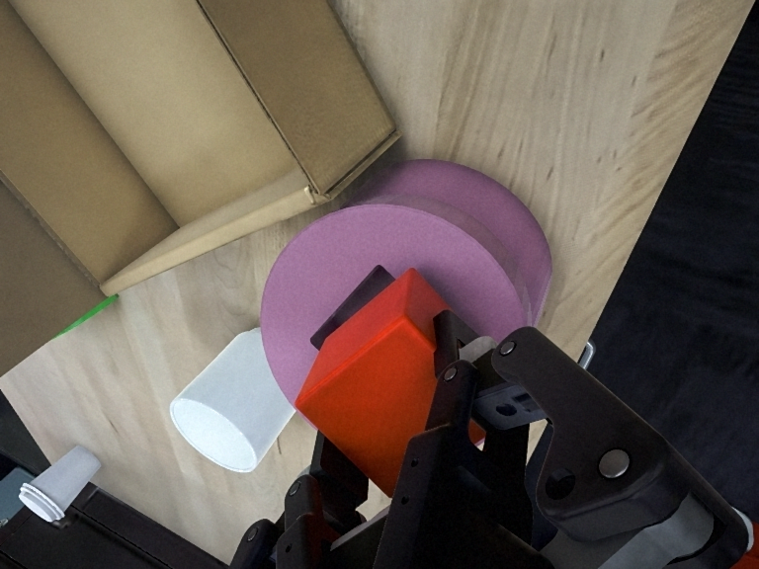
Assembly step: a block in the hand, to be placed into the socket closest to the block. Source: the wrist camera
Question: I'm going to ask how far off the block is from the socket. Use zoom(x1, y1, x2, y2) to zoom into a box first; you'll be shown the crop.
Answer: zoom(260, 110, 640, 490)
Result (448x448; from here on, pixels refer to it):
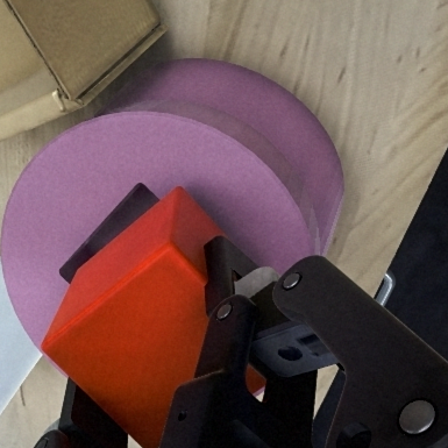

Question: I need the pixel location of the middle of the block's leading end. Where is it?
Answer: [173, 277]

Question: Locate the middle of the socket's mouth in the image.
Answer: [146, 276]

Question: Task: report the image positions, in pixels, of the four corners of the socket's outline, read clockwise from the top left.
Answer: [139, 180], [245, 280], [152, 363], [56, 271]

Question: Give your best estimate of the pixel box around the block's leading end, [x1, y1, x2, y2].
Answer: [75, 182, 274, 363]

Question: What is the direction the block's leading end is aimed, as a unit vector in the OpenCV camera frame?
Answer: [0.11, -0.32, 0.94]

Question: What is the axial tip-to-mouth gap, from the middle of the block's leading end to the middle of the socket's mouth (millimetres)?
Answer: 7.6

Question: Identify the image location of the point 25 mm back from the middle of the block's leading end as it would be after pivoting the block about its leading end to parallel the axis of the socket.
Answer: [154, 308]

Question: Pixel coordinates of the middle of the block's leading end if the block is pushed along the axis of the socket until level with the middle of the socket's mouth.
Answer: [178, 269]

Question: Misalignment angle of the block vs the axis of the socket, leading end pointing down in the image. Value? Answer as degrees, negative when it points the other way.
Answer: -1

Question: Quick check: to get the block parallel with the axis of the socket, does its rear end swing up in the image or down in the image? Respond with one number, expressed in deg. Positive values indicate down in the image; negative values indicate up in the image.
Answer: -1

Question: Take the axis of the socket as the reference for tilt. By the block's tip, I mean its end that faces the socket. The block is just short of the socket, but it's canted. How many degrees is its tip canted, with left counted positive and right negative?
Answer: +11°

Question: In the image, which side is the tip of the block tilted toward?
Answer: Left

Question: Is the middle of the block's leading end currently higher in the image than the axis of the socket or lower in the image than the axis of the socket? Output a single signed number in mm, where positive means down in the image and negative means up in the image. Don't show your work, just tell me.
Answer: -4.2

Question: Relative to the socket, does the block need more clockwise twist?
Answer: No.
